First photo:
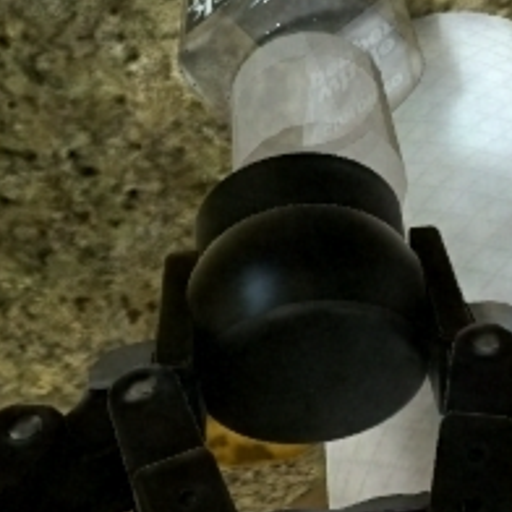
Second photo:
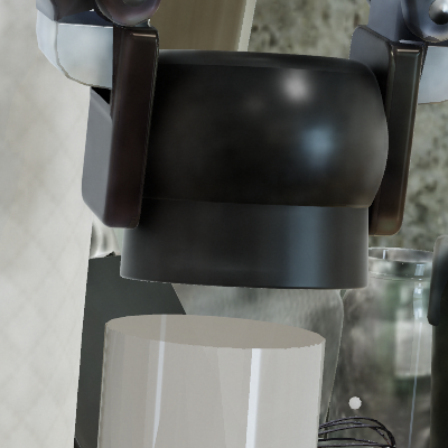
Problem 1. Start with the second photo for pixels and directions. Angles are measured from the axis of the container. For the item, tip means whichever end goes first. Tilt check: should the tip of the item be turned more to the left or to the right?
left
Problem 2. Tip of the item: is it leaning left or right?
Right.
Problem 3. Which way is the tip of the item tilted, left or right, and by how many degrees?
Right, 2 degrees
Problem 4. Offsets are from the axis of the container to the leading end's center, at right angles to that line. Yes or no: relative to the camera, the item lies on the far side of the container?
Yes
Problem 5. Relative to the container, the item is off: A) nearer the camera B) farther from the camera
B
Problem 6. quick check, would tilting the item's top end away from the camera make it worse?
yes
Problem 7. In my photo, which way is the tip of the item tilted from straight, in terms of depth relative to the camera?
Toward the camera
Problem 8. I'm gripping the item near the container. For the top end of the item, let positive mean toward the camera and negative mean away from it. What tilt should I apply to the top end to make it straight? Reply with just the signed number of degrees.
4
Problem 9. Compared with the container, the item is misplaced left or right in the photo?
Right
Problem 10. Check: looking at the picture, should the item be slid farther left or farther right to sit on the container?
Farther left
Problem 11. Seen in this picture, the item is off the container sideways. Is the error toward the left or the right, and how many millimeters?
Toward the right, 4.7 mm
